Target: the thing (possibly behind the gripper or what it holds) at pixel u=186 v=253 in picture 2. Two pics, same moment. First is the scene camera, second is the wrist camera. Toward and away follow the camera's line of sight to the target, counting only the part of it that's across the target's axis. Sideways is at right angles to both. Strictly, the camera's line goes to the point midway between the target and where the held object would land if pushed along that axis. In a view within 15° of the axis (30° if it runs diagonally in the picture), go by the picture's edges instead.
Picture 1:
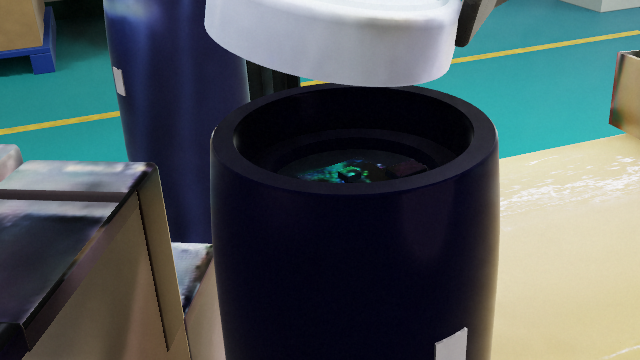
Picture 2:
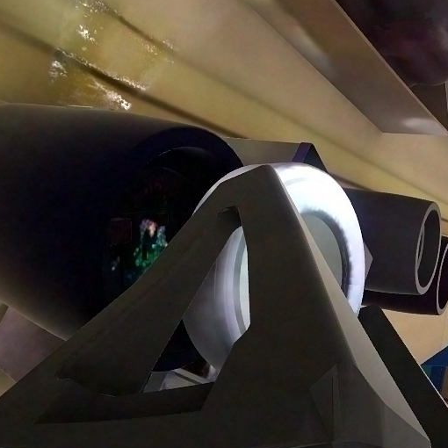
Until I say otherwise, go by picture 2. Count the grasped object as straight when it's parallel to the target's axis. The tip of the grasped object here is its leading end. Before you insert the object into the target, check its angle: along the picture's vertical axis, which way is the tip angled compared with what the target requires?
Down
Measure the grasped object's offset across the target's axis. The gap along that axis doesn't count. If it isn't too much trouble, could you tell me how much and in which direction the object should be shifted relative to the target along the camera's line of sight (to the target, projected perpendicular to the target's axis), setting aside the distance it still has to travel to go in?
5 mm toward the camera
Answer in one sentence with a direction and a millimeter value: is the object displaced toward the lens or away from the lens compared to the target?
It is displaced 5 mm away from the lens.
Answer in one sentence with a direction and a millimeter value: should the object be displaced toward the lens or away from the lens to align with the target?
It should be displaced 5 mm toward the lens.
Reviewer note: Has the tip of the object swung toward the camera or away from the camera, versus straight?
The tip has swung 11° away from the camera.
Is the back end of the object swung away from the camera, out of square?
No
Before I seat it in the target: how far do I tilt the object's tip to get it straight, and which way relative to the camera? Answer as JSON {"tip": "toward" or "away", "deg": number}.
{"tip": "toward", "deg": 11}
